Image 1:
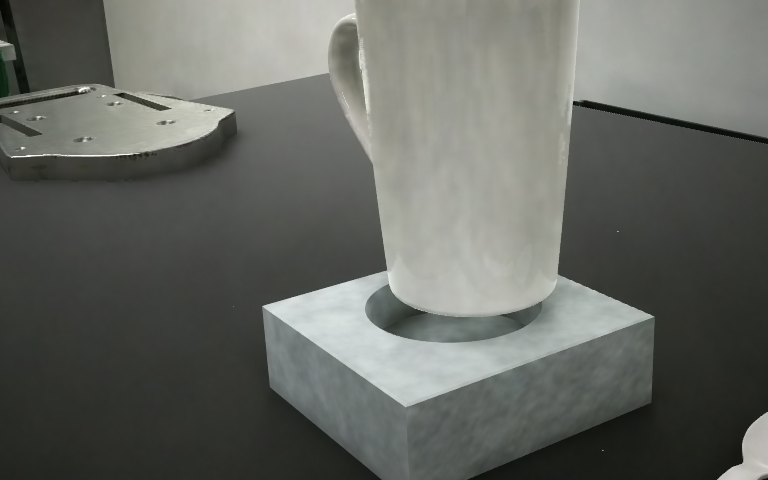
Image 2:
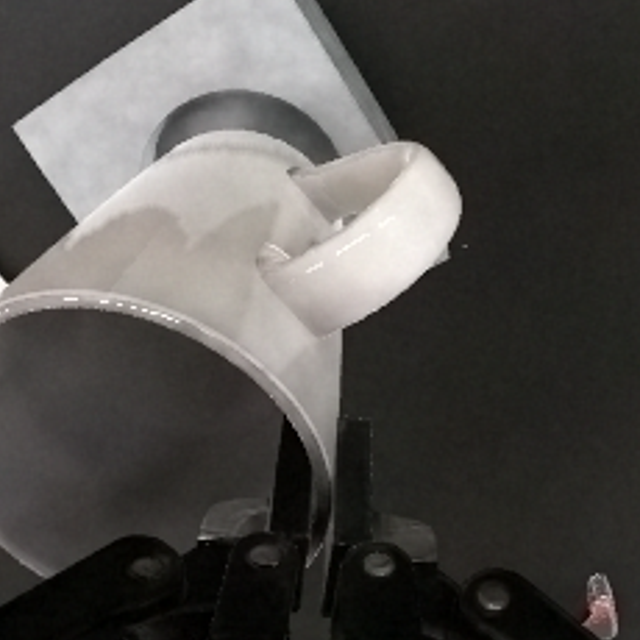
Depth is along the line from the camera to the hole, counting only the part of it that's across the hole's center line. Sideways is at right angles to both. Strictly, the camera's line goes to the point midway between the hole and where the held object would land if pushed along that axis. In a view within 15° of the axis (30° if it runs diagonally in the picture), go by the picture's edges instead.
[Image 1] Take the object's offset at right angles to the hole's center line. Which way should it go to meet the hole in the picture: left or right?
Left
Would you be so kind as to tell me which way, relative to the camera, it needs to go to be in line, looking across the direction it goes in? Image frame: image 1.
Toward the camera
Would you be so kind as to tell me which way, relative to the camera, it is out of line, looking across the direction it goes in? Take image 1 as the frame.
Away from the camera
